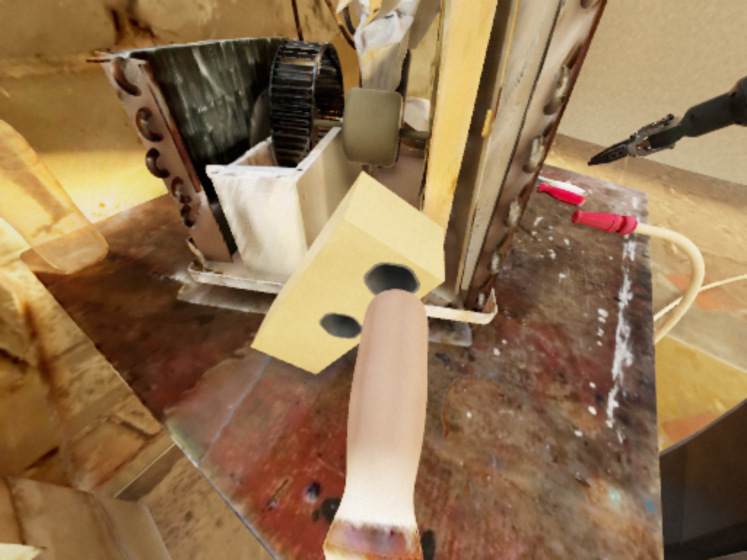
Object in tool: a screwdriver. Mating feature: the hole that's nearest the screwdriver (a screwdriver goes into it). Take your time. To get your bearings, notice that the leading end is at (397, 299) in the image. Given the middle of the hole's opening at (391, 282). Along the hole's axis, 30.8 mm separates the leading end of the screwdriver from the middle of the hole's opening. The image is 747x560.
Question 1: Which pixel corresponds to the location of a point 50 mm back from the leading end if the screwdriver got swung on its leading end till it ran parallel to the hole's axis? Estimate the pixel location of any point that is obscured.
(386, 391)
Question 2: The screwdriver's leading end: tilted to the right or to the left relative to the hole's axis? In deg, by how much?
Left, 1 degree
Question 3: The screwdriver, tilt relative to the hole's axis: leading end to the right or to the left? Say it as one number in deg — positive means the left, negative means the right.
1
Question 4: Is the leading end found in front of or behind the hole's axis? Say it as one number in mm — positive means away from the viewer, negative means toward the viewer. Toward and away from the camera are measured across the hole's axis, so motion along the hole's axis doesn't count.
-20
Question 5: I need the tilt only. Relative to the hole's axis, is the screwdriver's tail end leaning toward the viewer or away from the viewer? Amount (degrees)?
Away, 6 degrees
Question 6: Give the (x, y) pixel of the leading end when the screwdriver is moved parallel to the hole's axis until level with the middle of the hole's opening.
(402, 261)
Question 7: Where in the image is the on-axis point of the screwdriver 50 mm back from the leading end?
(389, 396)
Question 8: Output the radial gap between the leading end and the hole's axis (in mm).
21 mm
